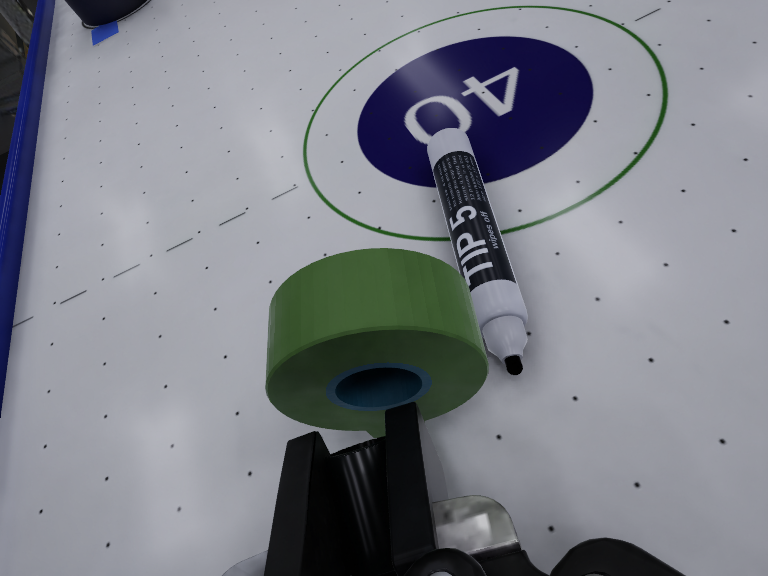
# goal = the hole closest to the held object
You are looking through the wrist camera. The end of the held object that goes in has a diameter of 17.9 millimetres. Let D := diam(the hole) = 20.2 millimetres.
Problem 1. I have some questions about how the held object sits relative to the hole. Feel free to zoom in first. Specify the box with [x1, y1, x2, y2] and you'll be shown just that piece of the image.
[200, 296, 480, 576]
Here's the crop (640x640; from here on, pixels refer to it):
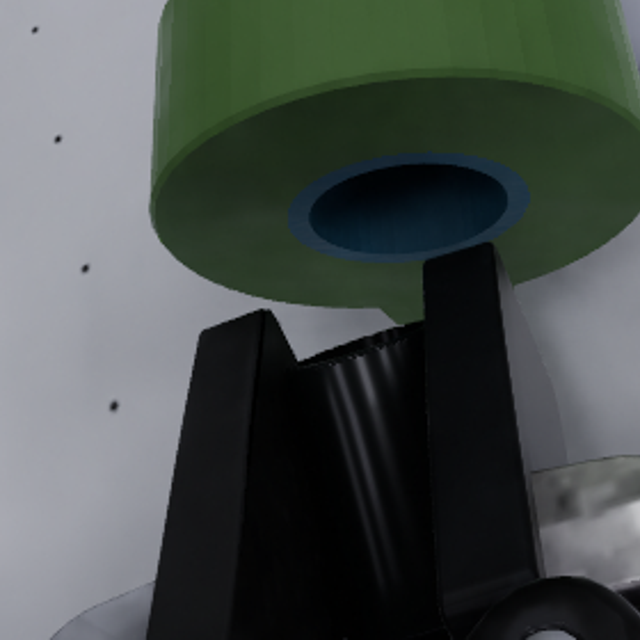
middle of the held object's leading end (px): (363, 343)
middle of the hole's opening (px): (409, 211)
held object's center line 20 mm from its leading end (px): (427, 563)
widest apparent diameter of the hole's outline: 200 px
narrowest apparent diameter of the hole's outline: 88 px
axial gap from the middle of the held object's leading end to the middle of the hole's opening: 13 mm
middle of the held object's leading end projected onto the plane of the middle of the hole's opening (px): (354, 216)
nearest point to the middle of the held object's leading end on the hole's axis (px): (422, 337)
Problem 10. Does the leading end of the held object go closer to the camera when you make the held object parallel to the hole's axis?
no
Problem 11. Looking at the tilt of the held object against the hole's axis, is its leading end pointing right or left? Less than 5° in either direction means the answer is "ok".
left
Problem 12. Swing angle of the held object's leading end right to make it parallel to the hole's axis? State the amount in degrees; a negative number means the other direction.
12
